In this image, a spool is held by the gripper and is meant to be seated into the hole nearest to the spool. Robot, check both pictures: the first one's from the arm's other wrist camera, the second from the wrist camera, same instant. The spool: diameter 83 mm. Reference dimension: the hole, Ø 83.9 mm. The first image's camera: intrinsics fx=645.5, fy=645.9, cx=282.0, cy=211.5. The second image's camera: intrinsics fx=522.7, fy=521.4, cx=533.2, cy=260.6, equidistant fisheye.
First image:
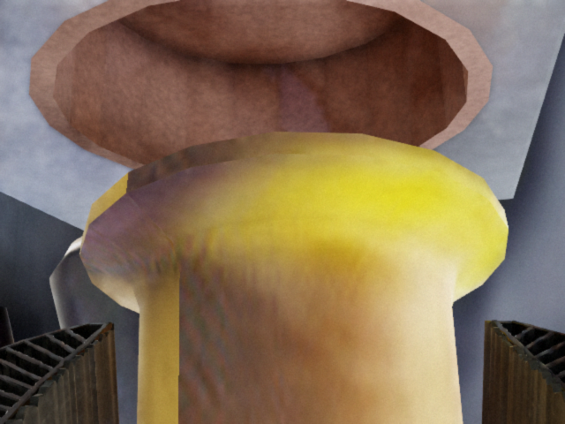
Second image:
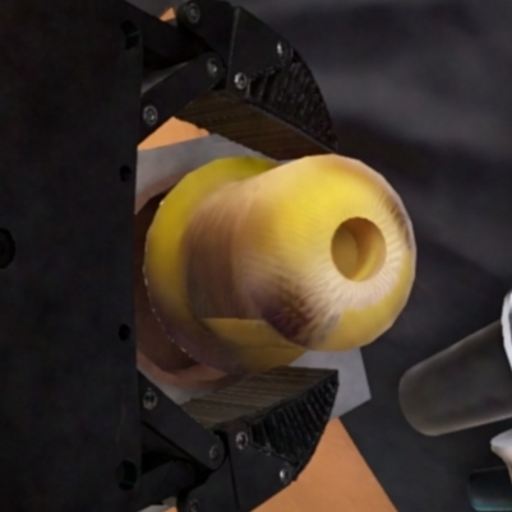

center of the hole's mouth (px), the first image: (263, 113)
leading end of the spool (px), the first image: (293, 253)
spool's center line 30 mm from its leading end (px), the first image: (299, 400)
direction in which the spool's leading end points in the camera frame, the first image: [-0.03, -0.87, 0.49]
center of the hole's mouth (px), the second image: (205, 280)
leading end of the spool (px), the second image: (247, 265)
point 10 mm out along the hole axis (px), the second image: (215, 280)
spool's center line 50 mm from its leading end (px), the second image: (295, 257)
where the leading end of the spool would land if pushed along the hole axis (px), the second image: (214, 267)
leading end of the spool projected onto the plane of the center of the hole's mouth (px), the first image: (290, 121)
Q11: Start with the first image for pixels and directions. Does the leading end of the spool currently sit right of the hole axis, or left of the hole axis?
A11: right
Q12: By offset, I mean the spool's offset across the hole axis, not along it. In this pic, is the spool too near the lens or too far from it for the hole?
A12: Too far
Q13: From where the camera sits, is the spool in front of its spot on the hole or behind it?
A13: behind
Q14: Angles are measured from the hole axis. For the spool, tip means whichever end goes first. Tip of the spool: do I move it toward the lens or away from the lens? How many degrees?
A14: Toward the lens, 12.9°
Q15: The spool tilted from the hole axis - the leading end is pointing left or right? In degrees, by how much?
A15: left, 0.4°
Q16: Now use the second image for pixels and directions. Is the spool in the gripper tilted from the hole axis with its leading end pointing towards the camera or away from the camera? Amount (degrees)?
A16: away, 12.8°
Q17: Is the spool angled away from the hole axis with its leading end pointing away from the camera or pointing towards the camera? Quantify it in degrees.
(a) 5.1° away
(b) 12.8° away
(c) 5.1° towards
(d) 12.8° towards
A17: b
